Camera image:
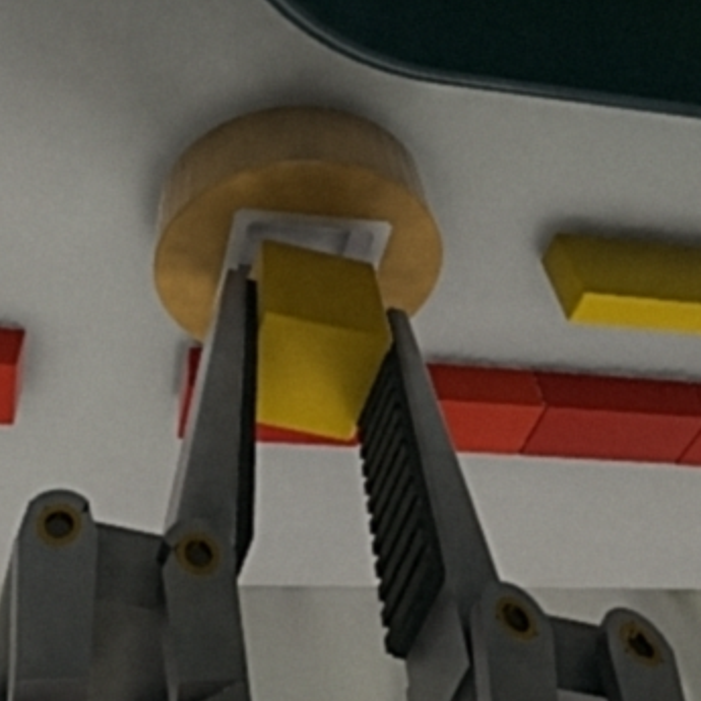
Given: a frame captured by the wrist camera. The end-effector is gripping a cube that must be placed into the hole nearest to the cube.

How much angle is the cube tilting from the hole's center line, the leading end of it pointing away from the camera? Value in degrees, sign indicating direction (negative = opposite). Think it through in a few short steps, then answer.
Leading end at (301, 297)
20 mm back along its center line: (306, 357)
If it were straight, that would be at (309, 370)
The difference has a component of 11.6 px toward the camera
At about 2.81 px/mm, that's 11.6 / 2.81 = 4.1 mm
Its rear end leans asin(4.1 / 20) = 12° that way, so its leading end points away from the camera
Answer: 12
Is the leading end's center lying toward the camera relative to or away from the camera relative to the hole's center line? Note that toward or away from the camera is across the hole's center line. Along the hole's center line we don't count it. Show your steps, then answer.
Leading end at (301, 297), hole at (299, 272)
Gap along the axis ≈ 6.0 mm
Pushed straight in, it lands at (299, 278)
Its miss has a component of 5.8 px away from the camera
Scale that way ≈ 2.72 px/mm
Offset = 5.8 / 2.72 = 2.1 mm
Answer: away
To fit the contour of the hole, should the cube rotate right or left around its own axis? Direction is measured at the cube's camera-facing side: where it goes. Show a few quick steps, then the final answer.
Across its leading end, its midline runs from (245, 285) to (356, 310)
Matched to the hole, that would run from (243, 290) to (358, 305)
So it's rolled about 6° right
Answer: left
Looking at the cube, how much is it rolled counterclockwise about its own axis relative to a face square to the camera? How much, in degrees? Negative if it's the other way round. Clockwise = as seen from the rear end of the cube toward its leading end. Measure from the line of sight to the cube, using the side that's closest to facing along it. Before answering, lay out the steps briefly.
Across its leading end, its midline runs from (245, 285) to (356, 310)
Square to the camera, that would run from (243, 303) to (359, 292)
So it's rolled about 21° clockwise
Answer: -21
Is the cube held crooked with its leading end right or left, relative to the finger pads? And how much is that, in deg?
2° left
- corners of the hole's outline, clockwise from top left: (248, 220), (375, 232), (345, 320), (227, 311)
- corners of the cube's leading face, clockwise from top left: (261, 234), (375, 261), (338, 356), (229, 333)
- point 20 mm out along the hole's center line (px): (306, 341)
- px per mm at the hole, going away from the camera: 2.7
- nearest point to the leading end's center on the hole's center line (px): (301, 292)
